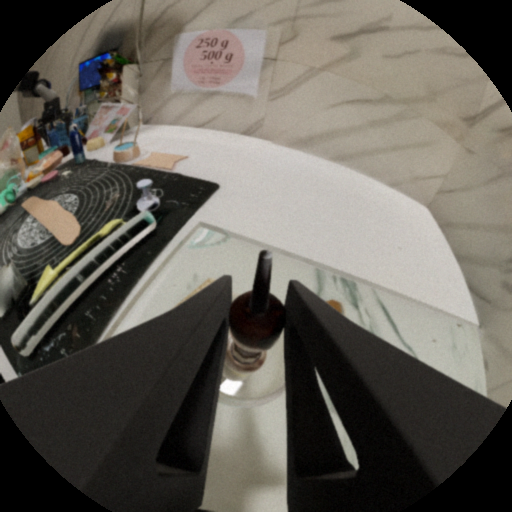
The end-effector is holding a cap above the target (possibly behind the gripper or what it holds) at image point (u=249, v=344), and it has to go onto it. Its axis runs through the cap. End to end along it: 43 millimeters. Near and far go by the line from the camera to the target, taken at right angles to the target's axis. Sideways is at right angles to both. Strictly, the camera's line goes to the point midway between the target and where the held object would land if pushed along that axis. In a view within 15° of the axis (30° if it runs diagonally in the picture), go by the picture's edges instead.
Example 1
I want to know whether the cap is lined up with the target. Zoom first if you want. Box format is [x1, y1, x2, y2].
[180, 230, 350, 400]
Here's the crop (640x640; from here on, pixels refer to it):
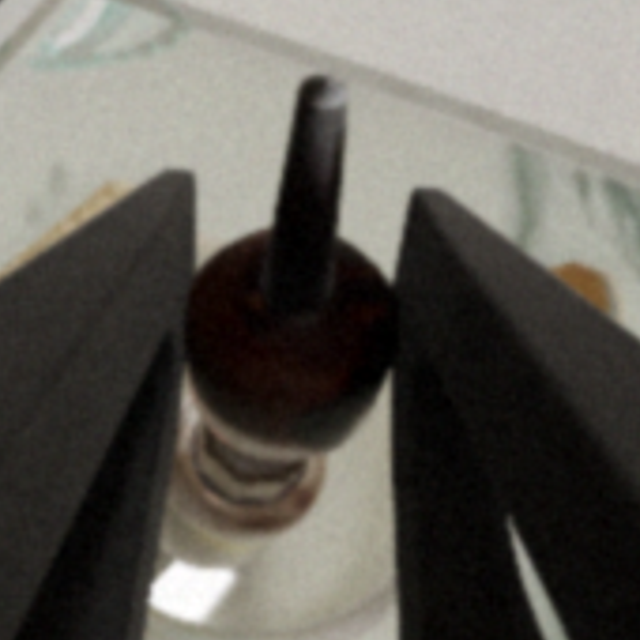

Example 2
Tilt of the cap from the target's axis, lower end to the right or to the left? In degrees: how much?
right, 7°

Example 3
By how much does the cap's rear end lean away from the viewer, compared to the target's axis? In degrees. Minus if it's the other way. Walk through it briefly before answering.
Lower end at x=283, y=378
30 mm back along its center line: x=307, y=208
If it were straight, that would be at x=347, y=239
The difference has a component of 14.2 px away from the viewer
At about 11.01 px/mm, that's 14.2 / 11.01 = 1.3 mm
Its rear end leans asin(1.3 / 30) = 2° that way, so its lower end points toward the viewer
Answer: 2

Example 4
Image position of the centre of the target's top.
x=260, y=430

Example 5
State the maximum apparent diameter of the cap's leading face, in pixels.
189 px

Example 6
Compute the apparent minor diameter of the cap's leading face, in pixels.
165 px

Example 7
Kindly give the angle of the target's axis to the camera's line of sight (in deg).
18°

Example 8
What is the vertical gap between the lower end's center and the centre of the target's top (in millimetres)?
20.9 mm

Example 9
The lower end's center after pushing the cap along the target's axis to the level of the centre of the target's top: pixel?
x=257, y=430
